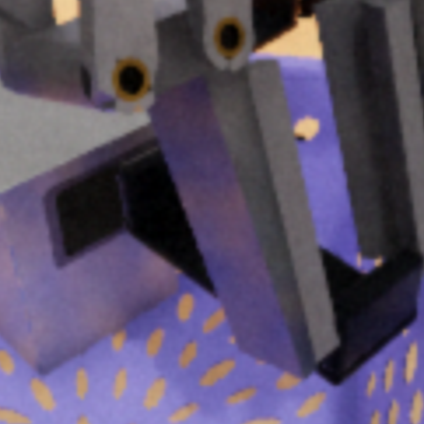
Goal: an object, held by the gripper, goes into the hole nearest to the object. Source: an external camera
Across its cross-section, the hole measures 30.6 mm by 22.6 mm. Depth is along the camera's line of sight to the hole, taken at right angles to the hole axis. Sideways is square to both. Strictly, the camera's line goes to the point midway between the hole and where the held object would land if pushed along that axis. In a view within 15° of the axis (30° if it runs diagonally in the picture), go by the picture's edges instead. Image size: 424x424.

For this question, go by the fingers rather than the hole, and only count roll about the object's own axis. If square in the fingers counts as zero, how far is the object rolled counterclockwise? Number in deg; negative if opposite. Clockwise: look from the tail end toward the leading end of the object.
1
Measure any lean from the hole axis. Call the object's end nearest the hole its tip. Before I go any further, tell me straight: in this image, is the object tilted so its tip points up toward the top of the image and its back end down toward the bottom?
No
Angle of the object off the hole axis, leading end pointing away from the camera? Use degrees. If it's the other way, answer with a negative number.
4
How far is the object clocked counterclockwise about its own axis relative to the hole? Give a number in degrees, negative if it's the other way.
1
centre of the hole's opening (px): (109, 202)
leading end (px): (164, 176)
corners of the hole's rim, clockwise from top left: (54, 194), (152, 146), (156, 208), (65, 258)
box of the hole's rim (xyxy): [54, 146, 156, 258]
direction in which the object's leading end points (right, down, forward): [-0.73, -0.48, 0.48]
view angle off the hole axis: 51°
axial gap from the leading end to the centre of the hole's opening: 8 mm
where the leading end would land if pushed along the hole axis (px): (145, 162)
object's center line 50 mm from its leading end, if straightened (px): (299, 278)
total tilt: 5°
